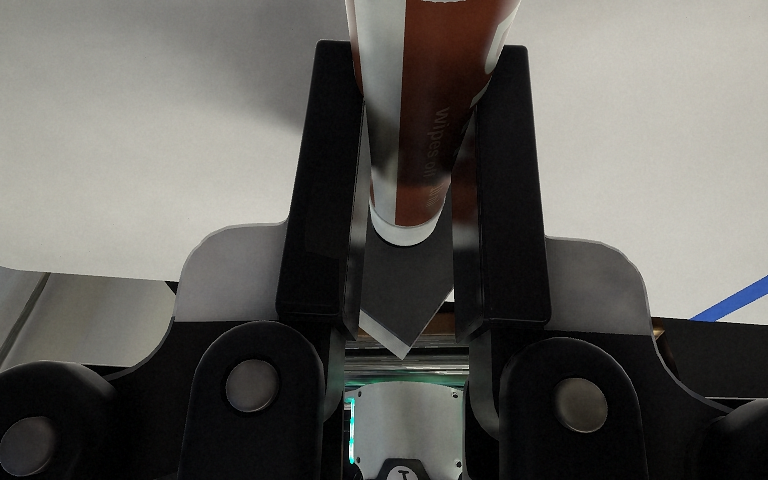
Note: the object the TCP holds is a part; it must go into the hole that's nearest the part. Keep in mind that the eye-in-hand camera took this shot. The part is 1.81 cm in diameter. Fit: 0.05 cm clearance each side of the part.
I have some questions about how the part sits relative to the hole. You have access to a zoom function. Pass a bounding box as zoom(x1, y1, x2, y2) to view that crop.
zoom(220, 20, 540, 340)
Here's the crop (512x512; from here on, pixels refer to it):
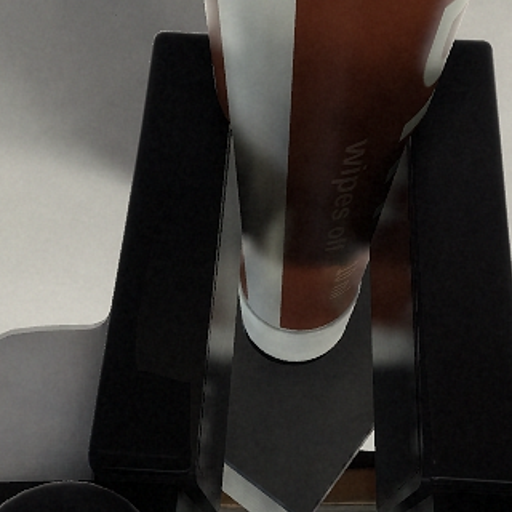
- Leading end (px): (295, 310)
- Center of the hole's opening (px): (292, 317)
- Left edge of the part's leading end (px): (242, 304)
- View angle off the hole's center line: 23°
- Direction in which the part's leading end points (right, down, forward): [0.01, 0.24, 0.97]
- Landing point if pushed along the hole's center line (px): (292, 335)
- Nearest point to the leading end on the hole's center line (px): (295, 291)

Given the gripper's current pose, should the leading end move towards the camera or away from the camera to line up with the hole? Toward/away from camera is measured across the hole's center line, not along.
Away

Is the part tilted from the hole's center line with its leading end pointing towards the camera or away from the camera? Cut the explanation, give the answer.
Away
